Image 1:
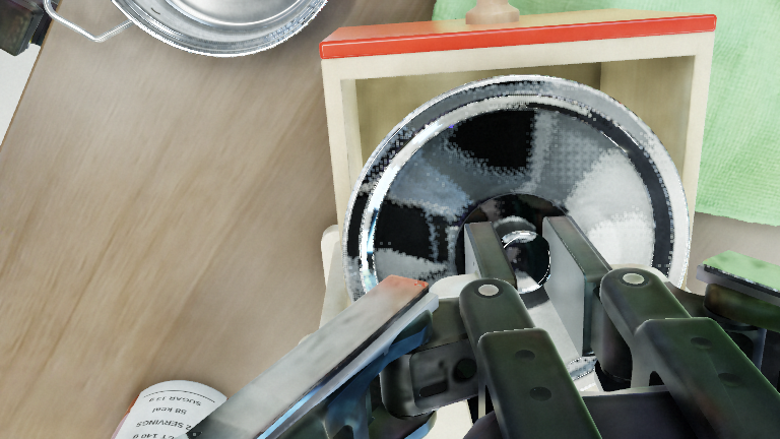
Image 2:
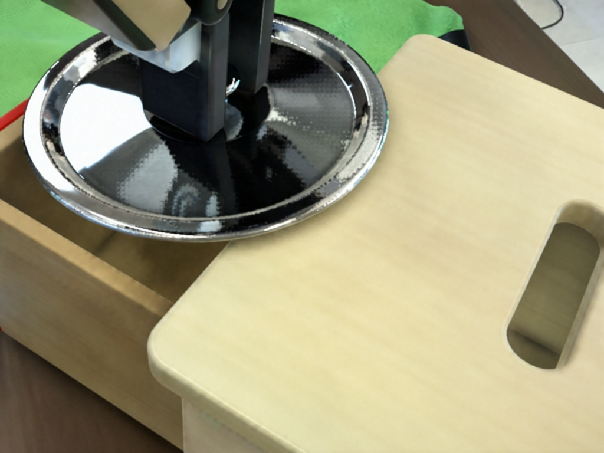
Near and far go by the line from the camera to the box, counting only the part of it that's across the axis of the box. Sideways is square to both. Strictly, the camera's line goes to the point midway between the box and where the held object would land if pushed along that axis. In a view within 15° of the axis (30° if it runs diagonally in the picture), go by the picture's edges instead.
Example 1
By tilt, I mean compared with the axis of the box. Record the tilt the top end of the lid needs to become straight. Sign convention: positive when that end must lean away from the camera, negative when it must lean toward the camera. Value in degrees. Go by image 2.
-3°
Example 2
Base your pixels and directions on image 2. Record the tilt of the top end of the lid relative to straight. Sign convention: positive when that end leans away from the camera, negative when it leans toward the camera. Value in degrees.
3°
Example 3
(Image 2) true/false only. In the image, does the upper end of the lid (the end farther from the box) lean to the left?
true
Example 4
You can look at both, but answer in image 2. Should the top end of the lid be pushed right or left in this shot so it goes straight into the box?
Right.
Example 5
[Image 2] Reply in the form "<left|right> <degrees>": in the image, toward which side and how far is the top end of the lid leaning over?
left 6
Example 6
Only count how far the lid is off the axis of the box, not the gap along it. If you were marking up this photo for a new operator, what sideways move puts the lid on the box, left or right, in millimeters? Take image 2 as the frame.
Right, 8.8 mm
